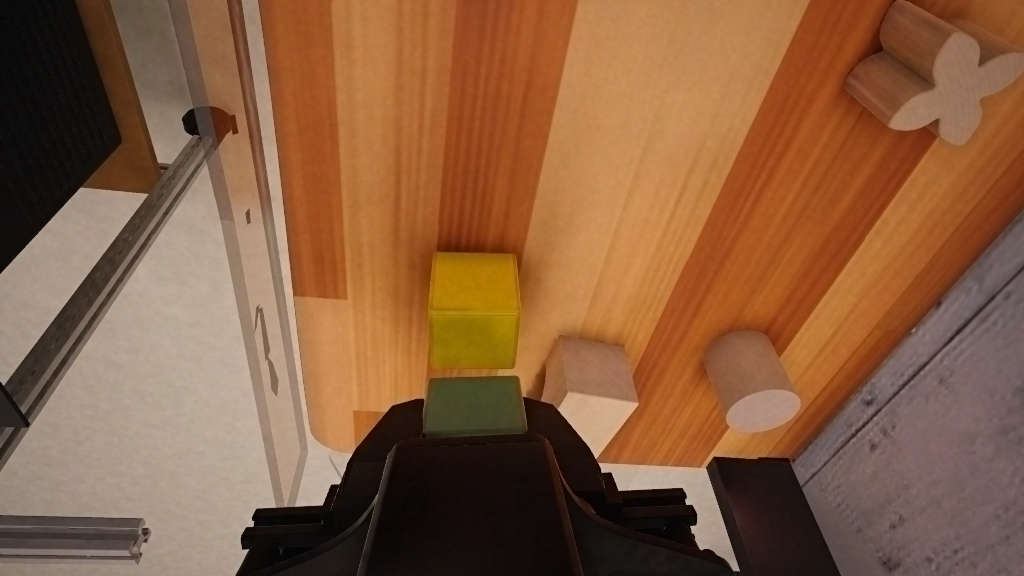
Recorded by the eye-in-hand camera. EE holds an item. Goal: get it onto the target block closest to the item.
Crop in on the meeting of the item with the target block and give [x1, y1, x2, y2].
[340, 270, 570, 500]
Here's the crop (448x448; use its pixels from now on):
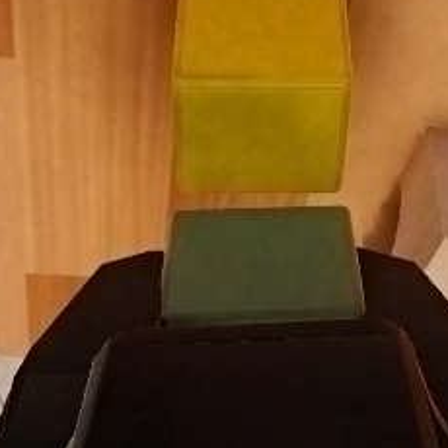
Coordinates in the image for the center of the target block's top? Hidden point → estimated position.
[261, 142]
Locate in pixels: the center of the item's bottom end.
[262, 279]
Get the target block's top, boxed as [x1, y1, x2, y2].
[169, 80, 354, 197]
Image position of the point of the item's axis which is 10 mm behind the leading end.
[262, 317]
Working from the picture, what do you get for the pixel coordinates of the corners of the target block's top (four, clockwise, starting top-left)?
[169, 80], [354, 82], [341, 197], [175, 196]
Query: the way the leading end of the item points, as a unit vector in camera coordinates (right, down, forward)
[-0.07, -0.38, 0.92]
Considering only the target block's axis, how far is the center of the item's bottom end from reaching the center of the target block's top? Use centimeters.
1.81 cm
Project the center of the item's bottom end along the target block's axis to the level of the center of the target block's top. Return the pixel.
[262, 191]
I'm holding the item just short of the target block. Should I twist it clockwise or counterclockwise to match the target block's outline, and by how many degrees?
Clockwise, 2 degrees.
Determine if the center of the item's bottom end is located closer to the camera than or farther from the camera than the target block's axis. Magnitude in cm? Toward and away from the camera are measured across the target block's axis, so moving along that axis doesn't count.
1.27 cm farther
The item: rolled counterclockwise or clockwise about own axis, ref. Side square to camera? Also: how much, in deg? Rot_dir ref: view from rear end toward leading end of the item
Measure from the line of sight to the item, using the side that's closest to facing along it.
1 degree counterclockwise
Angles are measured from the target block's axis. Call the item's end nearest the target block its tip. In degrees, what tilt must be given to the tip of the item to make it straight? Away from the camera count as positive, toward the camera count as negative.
-20°
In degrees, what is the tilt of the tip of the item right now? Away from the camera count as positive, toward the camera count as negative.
+20°
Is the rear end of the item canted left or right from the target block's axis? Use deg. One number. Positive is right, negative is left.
0
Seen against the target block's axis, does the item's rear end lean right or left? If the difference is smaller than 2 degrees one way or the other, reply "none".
none
